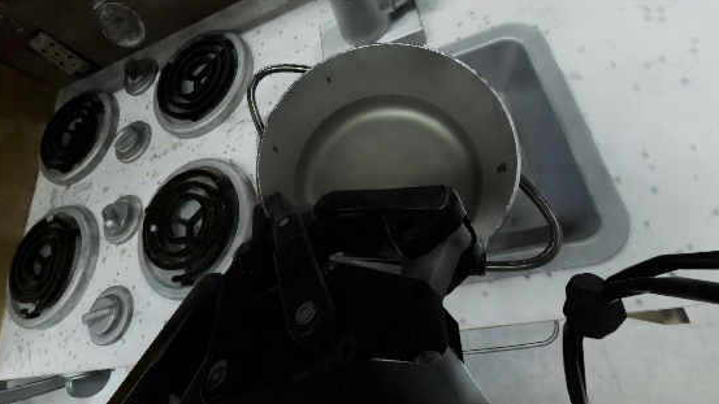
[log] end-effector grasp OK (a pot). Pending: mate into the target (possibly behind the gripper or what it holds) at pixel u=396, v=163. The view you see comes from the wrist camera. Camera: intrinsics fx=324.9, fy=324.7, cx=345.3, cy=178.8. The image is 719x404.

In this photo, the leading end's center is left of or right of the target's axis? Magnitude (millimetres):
Left, 2 mm

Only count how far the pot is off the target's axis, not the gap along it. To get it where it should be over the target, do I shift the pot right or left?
right

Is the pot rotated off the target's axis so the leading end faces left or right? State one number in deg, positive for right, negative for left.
-11.8

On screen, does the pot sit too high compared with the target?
No

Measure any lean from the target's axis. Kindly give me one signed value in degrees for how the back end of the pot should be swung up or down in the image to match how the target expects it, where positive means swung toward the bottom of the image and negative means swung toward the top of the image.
-3.0°

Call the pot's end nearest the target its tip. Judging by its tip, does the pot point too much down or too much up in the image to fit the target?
up

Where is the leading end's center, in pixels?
(385, 184)

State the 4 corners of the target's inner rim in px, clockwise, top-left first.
(268, 120), (519, 31), (608, 235), (277, 292)

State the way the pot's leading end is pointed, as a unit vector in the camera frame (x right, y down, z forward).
[0.16, 0.27, 0.95]

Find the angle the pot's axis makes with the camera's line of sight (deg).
14.8°

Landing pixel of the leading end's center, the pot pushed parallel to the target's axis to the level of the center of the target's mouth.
(395, 195)
